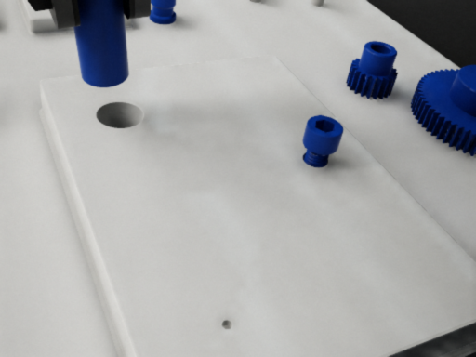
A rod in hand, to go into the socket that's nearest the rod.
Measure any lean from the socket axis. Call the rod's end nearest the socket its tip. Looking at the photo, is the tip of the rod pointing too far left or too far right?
It's pointing too far right.
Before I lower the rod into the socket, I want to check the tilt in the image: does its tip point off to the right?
Yes
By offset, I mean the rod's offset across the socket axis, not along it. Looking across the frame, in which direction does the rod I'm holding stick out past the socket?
To the left.
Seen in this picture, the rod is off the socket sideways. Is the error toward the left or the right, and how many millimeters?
Toward the left, 5 mm
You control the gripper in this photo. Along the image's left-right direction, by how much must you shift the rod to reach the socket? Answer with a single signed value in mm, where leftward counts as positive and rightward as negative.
-5 mm
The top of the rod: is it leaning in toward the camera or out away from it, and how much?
In toward the camera, 5 degrees
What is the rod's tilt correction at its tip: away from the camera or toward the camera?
The tip needs 5° toward the camera.
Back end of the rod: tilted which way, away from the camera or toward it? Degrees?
Toward the camera, 5°
